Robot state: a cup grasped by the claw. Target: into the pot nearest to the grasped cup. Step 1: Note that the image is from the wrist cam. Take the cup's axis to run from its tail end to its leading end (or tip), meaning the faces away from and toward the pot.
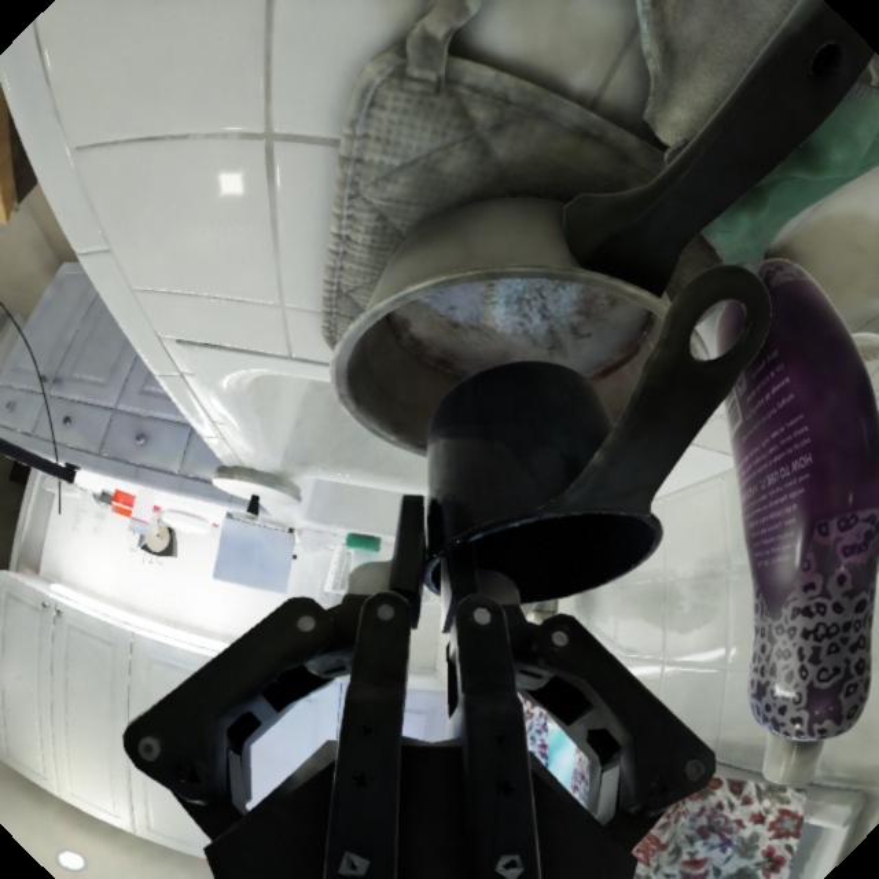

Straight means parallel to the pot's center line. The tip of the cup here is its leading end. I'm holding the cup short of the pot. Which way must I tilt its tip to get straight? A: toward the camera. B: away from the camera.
A

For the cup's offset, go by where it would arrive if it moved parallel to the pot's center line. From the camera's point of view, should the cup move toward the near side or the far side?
Toward the far side.

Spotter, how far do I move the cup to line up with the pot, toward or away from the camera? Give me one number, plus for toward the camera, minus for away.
-10.0 mm

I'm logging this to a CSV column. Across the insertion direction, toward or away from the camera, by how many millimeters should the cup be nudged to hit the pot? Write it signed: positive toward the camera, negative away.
-10.0

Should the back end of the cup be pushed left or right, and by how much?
Left, 11°

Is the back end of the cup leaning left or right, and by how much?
Right, 11°

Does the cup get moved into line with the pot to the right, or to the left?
right

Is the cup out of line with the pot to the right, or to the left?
left
